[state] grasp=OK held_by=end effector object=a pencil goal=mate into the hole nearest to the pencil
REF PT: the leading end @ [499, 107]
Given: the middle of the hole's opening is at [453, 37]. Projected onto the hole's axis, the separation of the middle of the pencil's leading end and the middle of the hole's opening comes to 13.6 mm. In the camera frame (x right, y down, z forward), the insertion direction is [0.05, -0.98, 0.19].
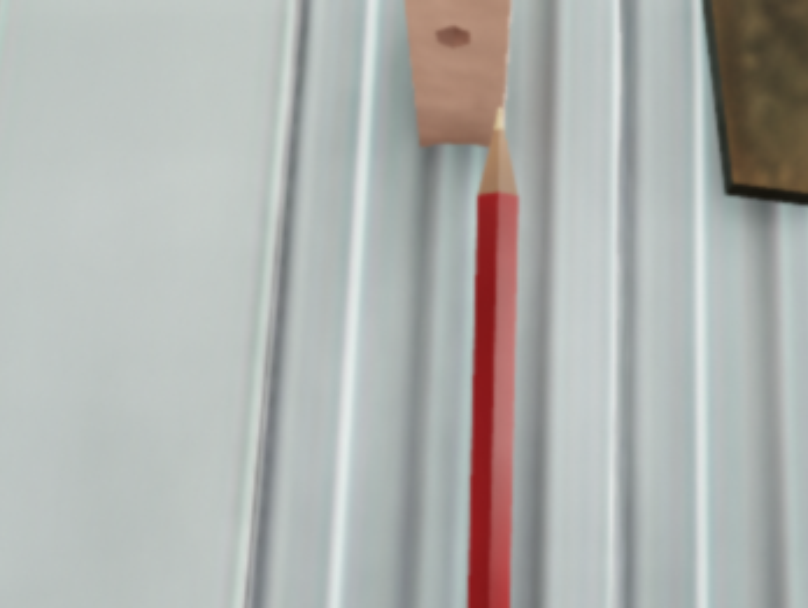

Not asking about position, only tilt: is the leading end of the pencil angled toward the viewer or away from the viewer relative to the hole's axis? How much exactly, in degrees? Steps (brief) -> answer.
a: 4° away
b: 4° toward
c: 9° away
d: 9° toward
If it were straight, the pencil would be seen about 60° from end-on
It's seen about 69° from end-on
Its rear end leans 69 - 60 = 9° away from the viewer, so its leading end points toward the viewer
Final answer: d
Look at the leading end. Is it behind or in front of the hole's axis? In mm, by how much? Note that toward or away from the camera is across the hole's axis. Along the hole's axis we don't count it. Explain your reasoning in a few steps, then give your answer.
Leading end at [499, 107], hole at [453, 37]
Gap along the axis ≈ 13.6 mm
Pushed straight in, it lands at [502, 37]
Its miss has a component of 1.8 px toward the viewer
Scale that way ≈ 3.38 px/mm
Offset = 1.8 / 3.38 = 0.5 mm
Final answer: in front, 0.5 mm
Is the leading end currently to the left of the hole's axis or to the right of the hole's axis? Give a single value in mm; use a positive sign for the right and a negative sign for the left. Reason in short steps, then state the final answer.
Leading end at [499, 107], hole at [453, 37]
Gap along the axis ≈ 13.6 mm
Pushed straight in, it lands at [502, 37]
Its miss has a component of 49.4 px to the right
Scale that way ≈ 5.63 px/mm
Offset = 49.4 / 5.63 = 8.8 mm
Final answer: +8.8
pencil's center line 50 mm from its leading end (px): [493, 393]
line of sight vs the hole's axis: 57°
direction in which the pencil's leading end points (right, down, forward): [0.02, -1.00, 0.03]
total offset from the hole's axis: 8.8 mm
